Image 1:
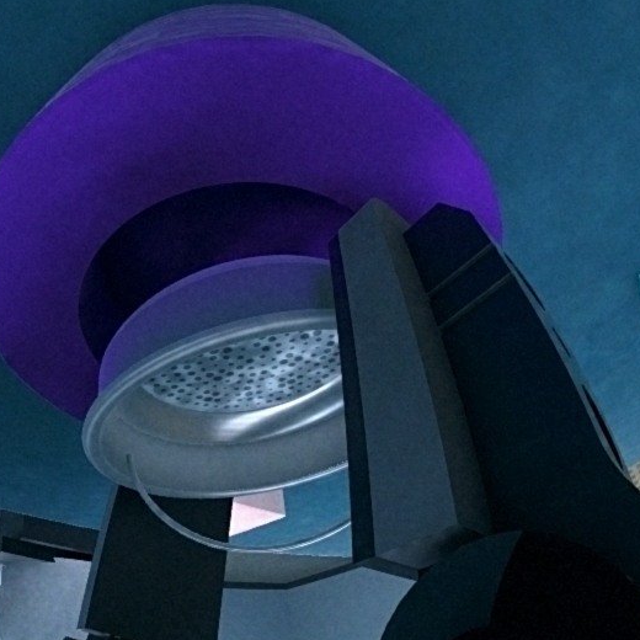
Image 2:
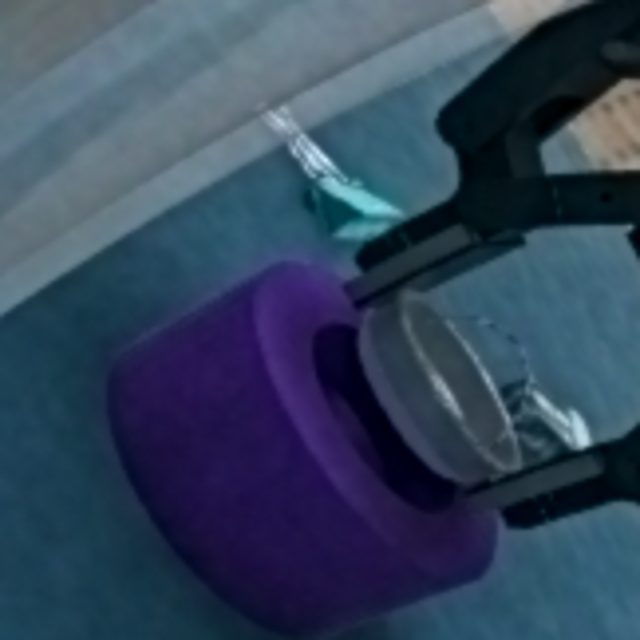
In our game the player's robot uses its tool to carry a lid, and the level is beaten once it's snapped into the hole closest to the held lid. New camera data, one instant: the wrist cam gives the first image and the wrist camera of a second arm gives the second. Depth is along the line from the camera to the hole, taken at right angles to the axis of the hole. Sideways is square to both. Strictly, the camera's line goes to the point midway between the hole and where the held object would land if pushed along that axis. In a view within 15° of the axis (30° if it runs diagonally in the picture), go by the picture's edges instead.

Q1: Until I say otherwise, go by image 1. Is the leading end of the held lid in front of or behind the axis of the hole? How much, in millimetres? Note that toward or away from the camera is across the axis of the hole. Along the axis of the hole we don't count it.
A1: 0.3 mm in front
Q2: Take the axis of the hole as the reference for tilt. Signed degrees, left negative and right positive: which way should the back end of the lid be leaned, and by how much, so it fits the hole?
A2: -6°
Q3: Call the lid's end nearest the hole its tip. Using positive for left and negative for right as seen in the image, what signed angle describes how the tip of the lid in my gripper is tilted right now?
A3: 6°
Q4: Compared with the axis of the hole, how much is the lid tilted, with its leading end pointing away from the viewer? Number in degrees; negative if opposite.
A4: -5
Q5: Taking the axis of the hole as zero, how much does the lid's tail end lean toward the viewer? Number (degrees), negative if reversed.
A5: -5
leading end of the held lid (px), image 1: (253, 350)
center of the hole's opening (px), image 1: (243, 328)
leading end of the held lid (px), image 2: (406, 404)
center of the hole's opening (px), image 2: (387, 416)
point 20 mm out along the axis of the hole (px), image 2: (461, 385)
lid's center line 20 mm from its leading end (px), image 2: (484, 373)
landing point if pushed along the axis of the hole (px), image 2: (387, 412)
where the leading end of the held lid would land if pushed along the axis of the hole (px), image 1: (250, 326)
